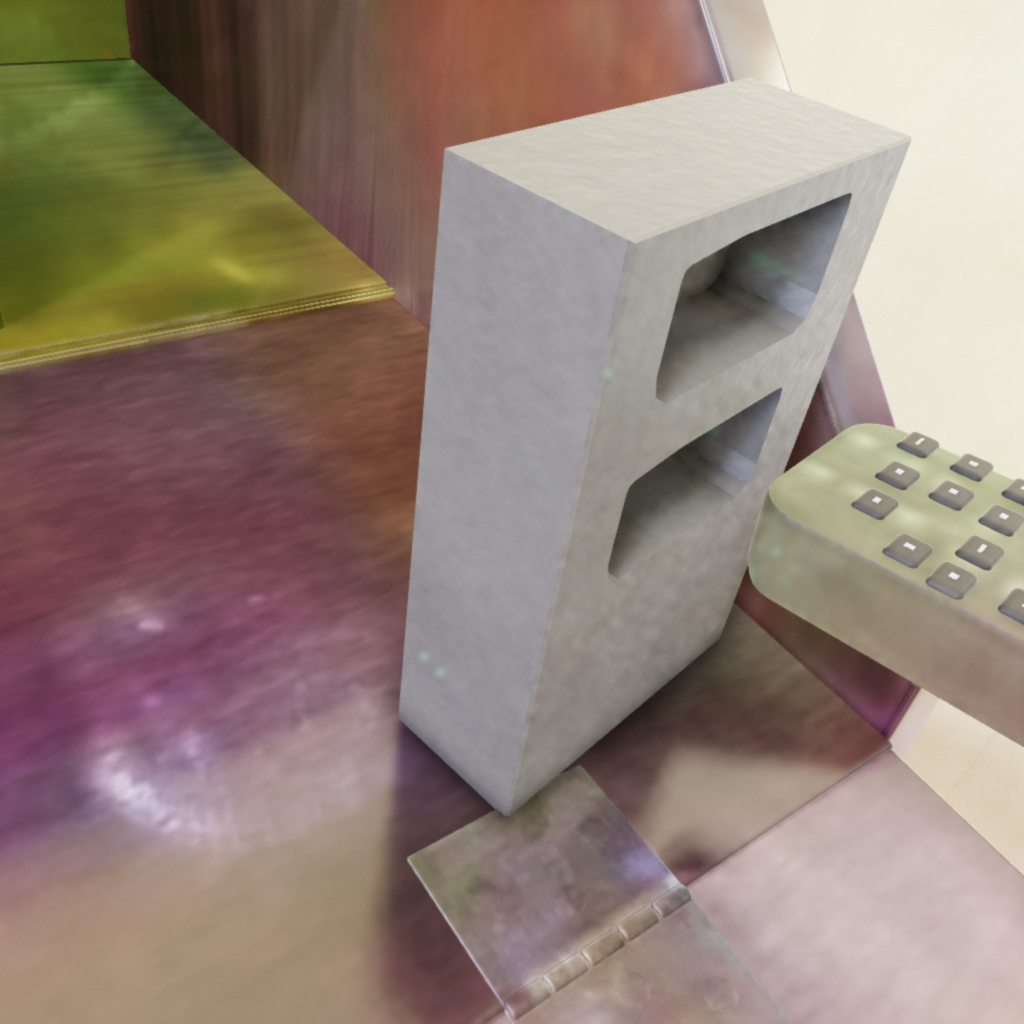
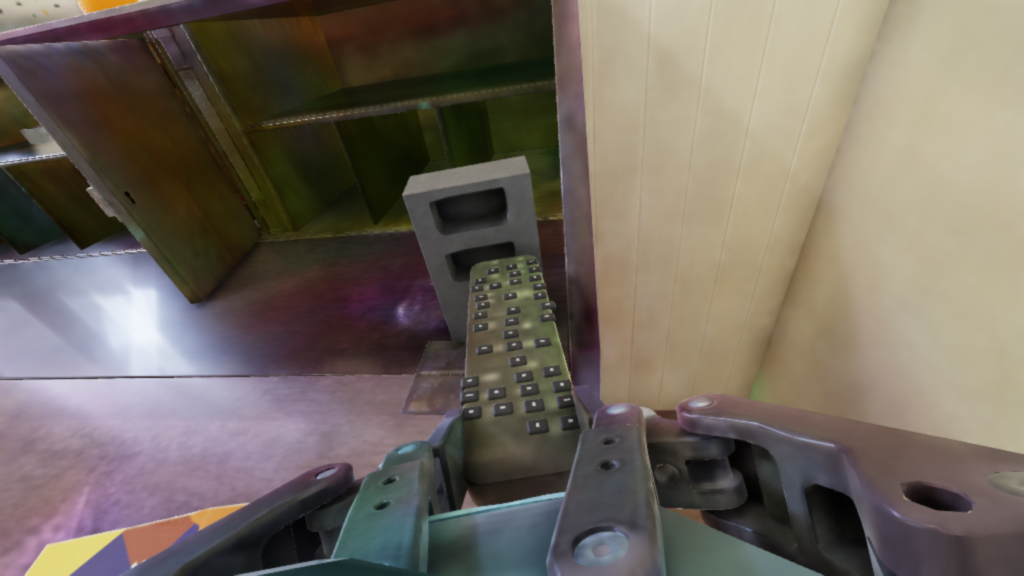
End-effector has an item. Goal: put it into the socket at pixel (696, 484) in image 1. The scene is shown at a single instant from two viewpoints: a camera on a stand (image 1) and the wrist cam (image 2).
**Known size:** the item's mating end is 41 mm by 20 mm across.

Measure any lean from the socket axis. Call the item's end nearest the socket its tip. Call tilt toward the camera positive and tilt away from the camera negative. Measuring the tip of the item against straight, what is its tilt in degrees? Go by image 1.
-2°

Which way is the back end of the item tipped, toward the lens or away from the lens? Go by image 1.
Toward the lens

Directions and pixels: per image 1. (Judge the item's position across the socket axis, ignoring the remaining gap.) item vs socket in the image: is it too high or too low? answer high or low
high

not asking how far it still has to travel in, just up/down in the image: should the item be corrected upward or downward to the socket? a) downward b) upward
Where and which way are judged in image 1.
a

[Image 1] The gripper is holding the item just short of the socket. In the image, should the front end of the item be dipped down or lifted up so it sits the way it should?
up

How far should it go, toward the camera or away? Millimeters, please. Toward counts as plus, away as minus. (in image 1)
+11.9 mm
